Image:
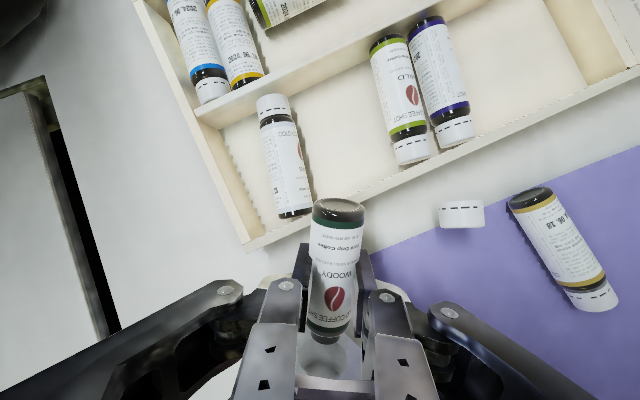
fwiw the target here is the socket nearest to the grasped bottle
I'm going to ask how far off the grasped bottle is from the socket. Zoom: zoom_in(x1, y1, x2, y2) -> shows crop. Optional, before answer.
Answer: zoom_in(150, 150, 400, 400)
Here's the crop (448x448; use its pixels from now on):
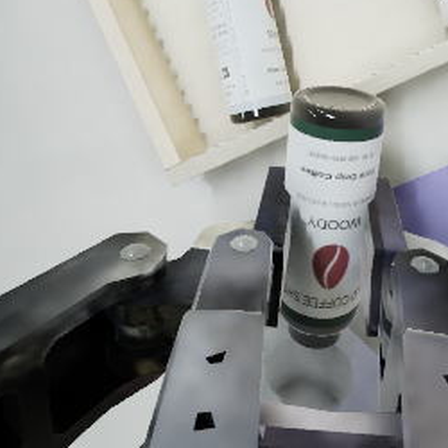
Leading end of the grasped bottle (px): (314, 326)
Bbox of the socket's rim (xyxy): [265, 335, 353, 410]
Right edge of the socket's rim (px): (353, 376)
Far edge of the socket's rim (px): (313, 336)
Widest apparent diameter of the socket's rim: 89 px
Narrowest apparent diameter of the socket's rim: 74 px
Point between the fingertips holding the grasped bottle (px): (326, 202)
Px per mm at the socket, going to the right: 3.6
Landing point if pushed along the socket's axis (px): (311, 351)
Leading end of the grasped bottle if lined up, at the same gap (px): (312, 343)
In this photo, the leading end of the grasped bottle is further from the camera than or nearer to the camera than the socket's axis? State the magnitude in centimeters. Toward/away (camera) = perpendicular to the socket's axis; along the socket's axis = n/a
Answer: Further, 0.6 cm
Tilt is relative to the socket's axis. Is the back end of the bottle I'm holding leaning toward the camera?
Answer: Yes.
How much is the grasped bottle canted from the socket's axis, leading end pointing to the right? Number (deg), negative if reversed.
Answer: 0
